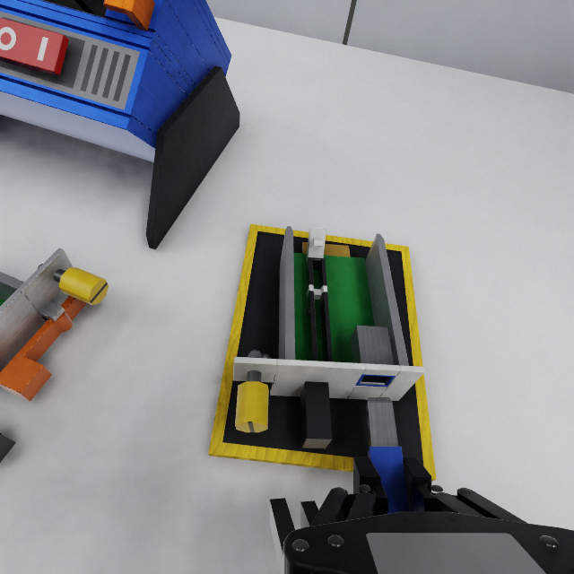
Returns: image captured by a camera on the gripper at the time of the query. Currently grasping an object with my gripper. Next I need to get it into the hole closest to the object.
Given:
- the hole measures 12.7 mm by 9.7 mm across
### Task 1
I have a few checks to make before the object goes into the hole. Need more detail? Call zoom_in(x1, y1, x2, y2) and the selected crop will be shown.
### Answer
zoom_in(280, 320, 460, 500)
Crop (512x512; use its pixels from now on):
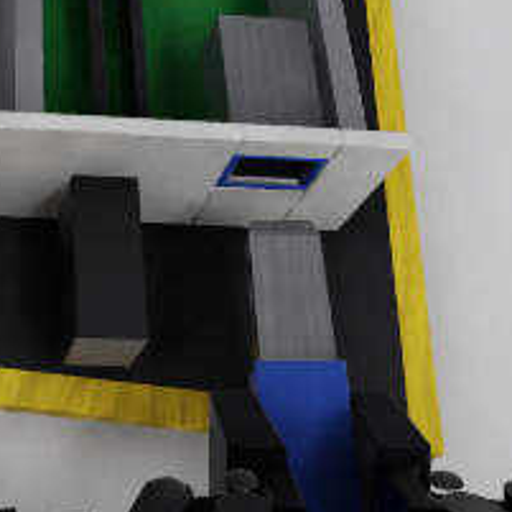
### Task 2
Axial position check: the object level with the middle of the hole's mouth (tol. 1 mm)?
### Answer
No
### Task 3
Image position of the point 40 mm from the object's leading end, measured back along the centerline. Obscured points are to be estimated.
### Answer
(309, 486)
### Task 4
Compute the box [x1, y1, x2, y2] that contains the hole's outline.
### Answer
[226, 159, 317, 187]
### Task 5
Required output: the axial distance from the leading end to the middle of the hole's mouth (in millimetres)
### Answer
9 mm
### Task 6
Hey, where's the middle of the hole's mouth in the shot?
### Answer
(271, 173)
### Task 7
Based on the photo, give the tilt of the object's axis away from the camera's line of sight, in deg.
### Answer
72 degrees
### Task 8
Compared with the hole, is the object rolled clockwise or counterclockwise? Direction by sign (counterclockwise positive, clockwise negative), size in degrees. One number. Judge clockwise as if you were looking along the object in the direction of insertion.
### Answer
13
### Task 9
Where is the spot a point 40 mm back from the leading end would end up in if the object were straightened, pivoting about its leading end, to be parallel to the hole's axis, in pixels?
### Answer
(315, 484)
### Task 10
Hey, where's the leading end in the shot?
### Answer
(279, 226)
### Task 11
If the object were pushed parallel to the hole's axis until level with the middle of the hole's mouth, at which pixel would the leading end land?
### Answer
(272, 174)
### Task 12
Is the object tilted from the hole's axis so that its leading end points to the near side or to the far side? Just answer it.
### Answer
Near side
